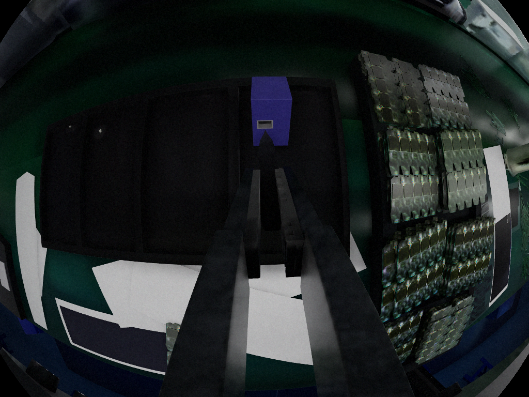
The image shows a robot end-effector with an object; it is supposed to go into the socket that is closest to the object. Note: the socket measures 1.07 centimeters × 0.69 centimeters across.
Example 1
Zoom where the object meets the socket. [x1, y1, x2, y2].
[200, 70, 300, 170]
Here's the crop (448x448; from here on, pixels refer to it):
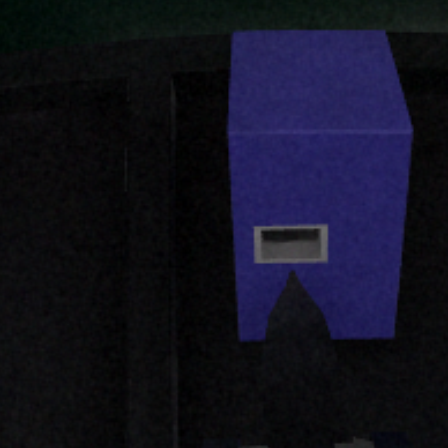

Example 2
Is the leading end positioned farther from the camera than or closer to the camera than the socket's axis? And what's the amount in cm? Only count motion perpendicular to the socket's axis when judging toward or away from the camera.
farther, 0.3 cm

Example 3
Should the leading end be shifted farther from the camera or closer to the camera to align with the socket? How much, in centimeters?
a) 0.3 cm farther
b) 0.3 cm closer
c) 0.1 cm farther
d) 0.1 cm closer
b

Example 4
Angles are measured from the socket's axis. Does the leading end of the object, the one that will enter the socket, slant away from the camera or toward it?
away

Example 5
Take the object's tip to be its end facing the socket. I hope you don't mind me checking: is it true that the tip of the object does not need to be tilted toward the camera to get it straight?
No

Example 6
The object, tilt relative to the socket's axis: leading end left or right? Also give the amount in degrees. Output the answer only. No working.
0°
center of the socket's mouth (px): (290, 244)
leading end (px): (292, 274)
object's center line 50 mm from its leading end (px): (295, 363)
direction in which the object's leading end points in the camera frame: [0.00, -0.53, 0.85]
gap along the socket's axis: 0.6 cm
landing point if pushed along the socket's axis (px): (291, 256)
